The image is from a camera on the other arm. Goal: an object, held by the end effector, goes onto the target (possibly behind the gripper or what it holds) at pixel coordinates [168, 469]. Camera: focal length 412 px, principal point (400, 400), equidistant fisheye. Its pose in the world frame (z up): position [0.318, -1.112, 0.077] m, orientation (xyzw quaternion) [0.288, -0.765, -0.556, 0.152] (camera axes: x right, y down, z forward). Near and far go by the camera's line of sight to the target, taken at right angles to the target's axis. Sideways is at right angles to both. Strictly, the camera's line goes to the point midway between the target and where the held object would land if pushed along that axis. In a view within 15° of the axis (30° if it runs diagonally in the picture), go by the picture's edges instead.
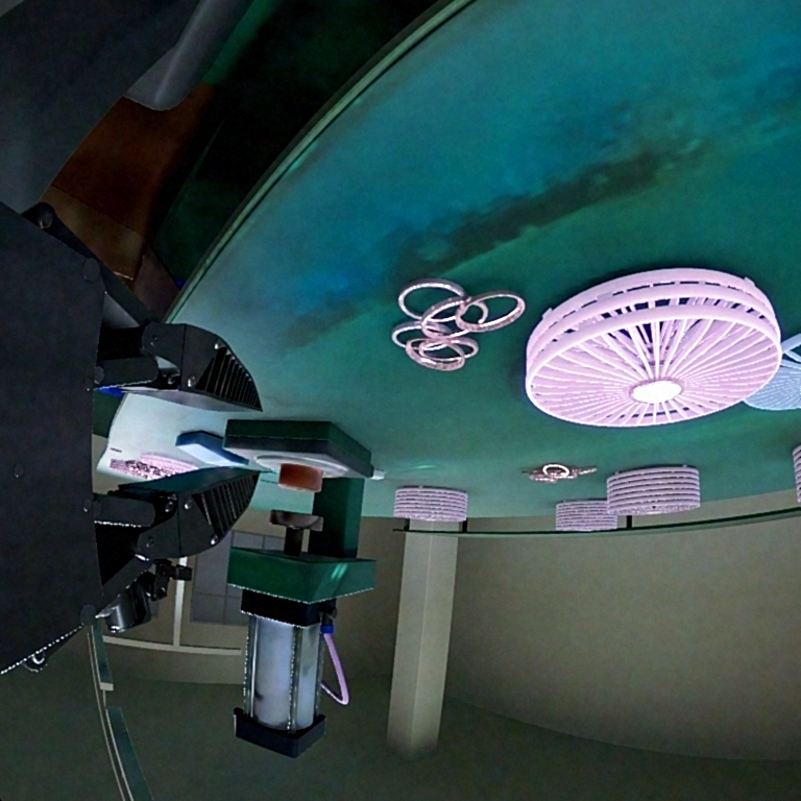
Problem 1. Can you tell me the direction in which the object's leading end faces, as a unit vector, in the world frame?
[-0.04, -0.07, -1.00]

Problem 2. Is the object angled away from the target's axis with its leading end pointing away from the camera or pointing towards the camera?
towards

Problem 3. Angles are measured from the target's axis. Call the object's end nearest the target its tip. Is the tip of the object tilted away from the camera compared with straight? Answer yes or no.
no

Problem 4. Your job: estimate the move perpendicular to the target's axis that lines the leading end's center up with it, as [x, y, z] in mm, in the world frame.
[9.2, 16.4, 0.0]

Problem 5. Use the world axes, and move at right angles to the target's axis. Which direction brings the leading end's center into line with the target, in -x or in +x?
+x

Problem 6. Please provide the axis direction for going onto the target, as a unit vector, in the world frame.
[0.00, 0.00, -1.00]

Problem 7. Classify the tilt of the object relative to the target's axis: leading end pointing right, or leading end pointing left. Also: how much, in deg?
right, 3 degrees

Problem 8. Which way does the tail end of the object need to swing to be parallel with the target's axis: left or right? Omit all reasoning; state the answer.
right

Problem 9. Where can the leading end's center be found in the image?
(171, 477)

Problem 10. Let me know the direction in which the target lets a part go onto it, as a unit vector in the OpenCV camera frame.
[0.09, -0.94, 0.34]

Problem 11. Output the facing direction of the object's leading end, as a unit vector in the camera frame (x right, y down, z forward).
[0.17, -0.94, 0.30]

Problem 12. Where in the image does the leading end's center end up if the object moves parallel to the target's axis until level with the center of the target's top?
(172, 469)
